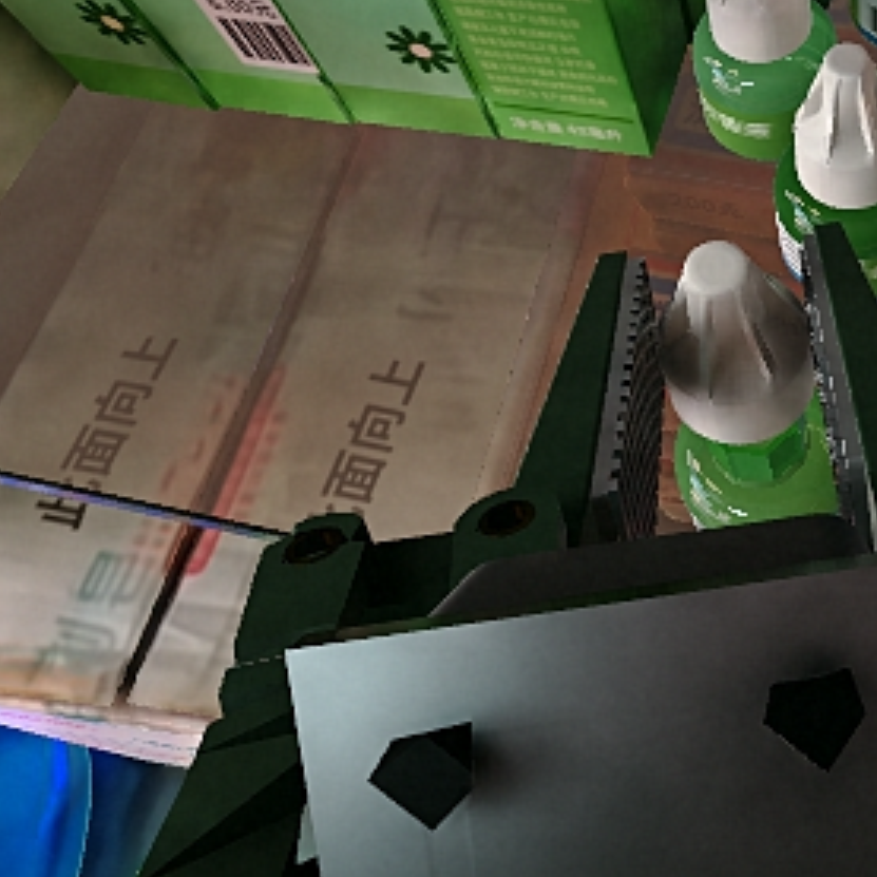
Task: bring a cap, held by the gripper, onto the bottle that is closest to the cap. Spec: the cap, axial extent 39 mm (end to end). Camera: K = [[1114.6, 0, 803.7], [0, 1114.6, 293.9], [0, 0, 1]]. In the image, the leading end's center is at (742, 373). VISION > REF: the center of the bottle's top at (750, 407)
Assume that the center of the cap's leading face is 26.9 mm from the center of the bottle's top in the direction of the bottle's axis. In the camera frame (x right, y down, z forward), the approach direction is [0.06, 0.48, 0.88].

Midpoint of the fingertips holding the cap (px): (730, 307)
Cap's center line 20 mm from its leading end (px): (730, 324)
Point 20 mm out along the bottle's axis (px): (739, 365)
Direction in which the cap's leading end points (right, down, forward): [0.05, 0.47, 0.88]
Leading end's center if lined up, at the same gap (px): (735, 349)
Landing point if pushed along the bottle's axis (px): (757, 429)
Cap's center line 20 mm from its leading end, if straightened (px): (728, 323)
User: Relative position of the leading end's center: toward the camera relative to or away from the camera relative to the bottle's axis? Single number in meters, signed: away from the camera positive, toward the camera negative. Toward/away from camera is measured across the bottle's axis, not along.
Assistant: -0.0051
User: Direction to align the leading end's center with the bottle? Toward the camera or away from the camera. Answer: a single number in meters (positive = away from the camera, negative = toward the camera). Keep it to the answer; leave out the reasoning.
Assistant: +0.0051
